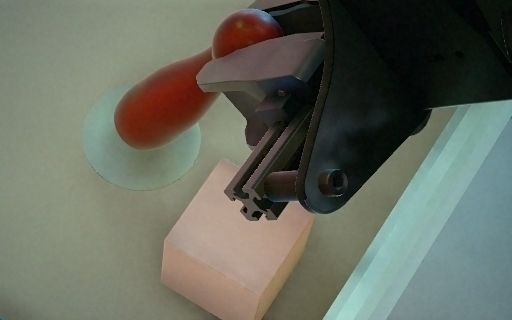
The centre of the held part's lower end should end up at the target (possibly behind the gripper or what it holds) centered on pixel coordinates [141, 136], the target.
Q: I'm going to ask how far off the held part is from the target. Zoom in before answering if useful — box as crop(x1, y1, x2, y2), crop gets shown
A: crop(40, 10, 260, 230)
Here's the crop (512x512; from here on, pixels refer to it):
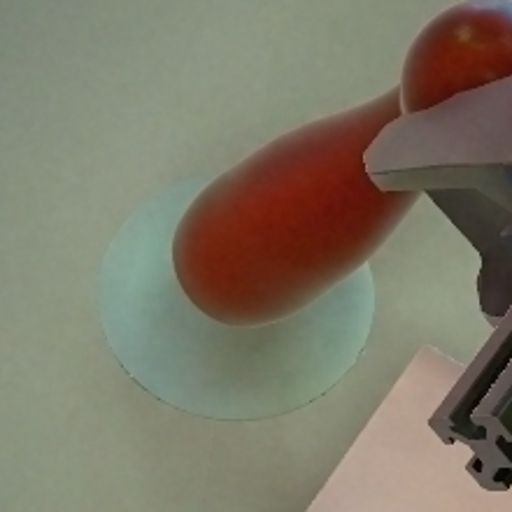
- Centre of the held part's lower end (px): (233, 263)
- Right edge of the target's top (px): (375, 300)
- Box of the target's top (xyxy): [97, 172, 374, 419]
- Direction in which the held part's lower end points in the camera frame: [-0.49, 0.29, 0.82]
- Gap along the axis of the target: 8.0 mm
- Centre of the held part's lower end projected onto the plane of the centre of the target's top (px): (232, 292)
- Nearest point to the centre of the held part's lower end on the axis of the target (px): (238, 263)
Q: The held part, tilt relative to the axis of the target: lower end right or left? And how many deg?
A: Left, 24.3°
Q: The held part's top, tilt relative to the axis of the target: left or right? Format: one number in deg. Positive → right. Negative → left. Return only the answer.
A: 24.3
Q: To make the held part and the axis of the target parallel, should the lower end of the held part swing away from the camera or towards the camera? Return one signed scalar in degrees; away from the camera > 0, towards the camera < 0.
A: -6.0
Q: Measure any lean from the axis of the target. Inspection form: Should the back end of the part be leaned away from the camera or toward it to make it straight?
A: The back end should be leaned 6.0° away from the camera.
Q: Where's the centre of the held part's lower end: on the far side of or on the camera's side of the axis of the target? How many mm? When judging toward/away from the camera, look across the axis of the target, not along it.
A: Far side, 0.1 mm
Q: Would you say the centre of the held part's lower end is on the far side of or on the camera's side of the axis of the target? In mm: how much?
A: Far side, 0.1 mm
